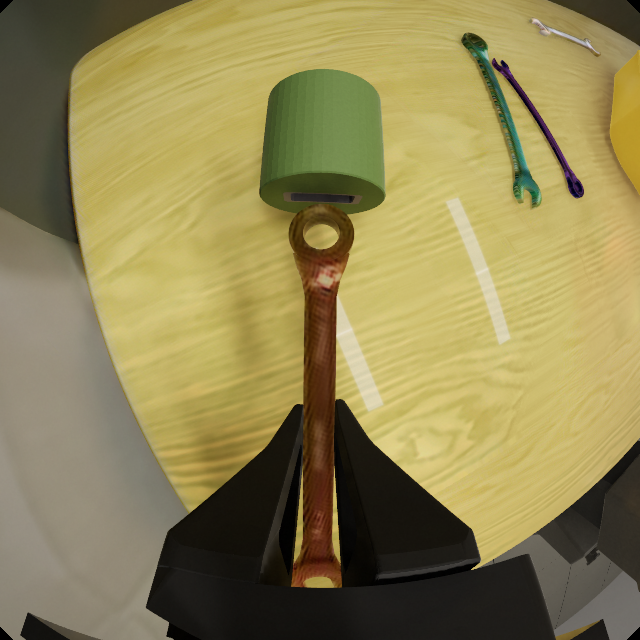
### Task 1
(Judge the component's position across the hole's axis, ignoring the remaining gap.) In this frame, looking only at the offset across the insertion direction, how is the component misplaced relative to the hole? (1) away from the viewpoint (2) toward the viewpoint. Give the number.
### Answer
2

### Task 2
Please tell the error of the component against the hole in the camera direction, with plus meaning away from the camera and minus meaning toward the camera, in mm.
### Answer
-4 mm

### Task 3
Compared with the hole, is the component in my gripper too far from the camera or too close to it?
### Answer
It's too close to the camera.

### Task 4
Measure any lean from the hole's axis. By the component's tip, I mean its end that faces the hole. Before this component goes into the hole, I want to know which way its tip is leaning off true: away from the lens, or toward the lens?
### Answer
Away from the lens

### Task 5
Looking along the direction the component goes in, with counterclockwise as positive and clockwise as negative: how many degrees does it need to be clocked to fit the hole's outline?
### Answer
-4°

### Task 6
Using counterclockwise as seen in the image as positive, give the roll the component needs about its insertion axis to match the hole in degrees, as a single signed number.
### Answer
-4

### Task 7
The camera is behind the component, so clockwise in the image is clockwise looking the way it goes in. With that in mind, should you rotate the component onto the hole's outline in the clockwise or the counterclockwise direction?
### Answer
Rotate it in the clockwise direction.
